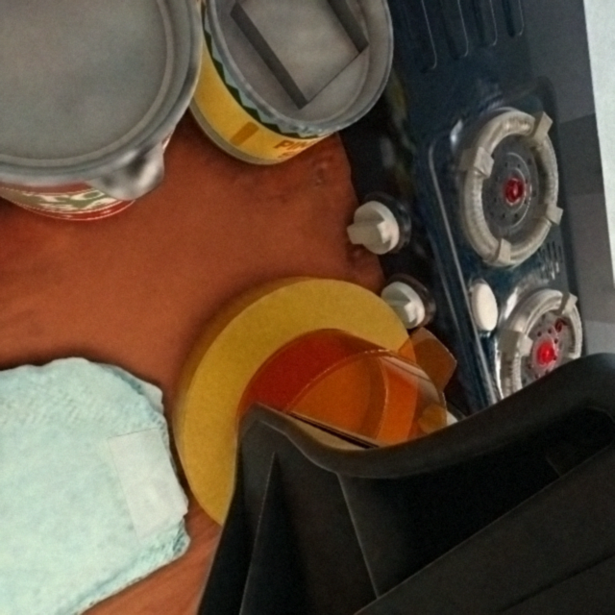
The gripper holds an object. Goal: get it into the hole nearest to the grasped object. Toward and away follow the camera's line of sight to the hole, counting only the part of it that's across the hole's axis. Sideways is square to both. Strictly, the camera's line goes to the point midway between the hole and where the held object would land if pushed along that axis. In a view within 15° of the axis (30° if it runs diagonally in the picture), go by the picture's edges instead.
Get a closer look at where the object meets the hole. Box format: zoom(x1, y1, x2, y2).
zoom(90, 180, 470, 560)
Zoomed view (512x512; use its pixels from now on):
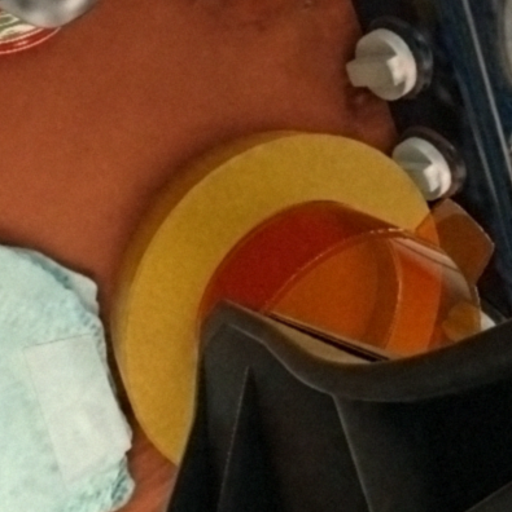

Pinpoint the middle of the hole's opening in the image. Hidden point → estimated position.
[310, 313]

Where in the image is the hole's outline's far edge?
[376, 364]

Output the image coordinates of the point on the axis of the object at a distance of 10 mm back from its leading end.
[322, 328]

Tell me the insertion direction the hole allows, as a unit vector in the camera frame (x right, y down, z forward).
[-0.47, -0.13, 0.87]

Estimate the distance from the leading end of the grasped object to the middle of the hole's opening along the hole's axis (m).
0.0091

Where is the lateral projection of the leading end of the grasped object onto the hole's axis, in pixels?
[322, 323]

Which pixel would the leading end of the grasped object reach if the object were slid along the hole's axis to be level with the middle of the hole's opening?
[296, 304]

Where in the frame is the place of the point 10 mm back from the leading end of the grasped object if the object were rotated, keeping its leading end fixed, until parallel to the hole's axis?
[323, 325]

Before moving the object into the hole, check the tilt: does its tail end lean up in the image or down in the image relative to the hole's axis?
Down

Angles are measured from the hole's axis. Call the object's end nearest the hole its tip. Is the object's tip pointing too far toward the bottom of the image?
No

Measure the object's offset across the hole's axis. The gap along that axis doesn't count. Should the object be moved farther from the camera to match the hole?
Yes

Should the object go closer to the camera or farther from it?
Farther
